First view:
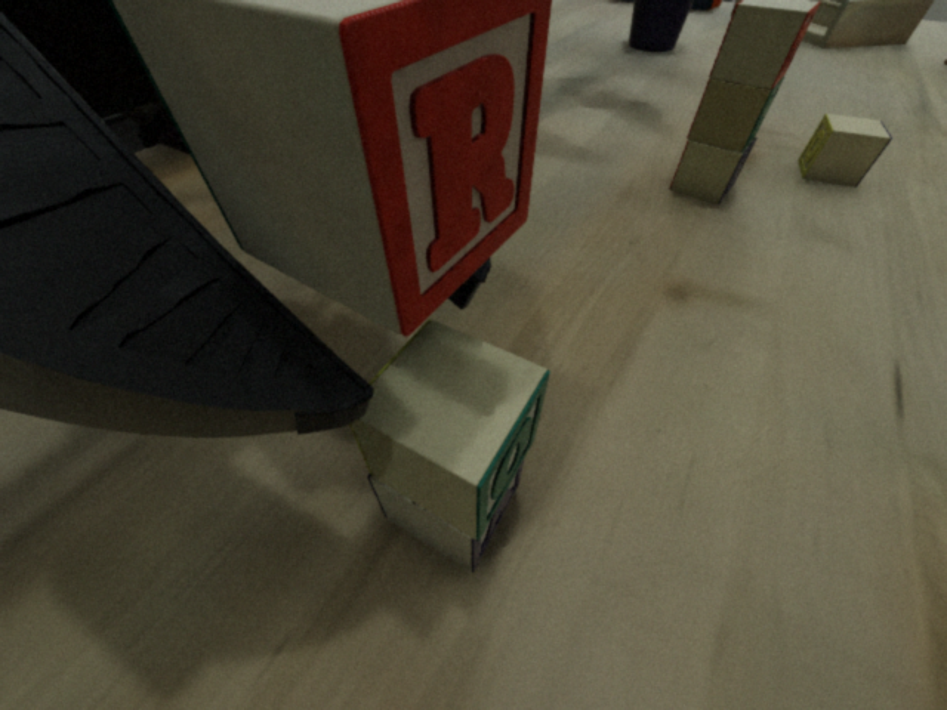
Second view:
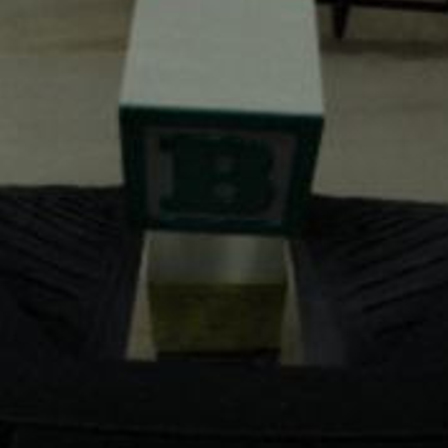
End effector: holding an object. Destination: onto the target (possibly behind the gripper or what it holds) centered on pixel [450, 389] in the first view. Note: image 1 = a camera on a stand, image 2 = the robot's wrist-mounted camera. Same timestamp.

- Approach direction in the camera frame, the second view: [0.00, 0.70, 0.71]
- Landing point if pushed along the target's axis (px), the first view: (413, 368)
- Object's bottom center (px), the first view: (390, 235)
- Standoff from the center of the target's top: 31.0 mm
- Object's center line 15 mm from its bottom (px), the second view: (220, 106)
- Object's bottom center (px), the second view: (216, 165)

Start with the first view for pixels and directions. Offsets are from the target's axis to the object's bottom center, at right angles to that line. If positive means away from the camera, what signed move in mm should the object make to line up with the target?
-6.5 mm

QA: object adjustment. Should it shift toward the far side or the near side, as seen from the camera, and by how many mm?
Near side, 6.5 mm
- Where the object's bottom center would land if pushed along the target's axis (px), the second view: (214, 261)
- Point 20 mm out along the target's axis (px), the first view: (445, 315)

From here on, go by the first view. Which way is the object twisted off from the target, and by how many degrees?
Clockwise, 3.1°

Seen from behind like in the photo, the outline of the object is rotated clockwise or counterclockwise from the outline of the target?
clockwise

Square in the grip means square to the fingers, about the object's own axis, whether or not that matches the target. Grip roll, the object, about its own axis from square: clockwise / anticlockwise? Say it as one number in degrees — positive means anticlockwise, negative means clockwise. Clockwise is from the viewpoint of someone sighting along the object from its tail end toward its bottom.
-1.0
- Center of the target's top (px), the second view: (216, 224)
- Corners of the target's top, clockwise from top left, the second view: (150, 170), (280, 169), (290, 283), (145, 284)
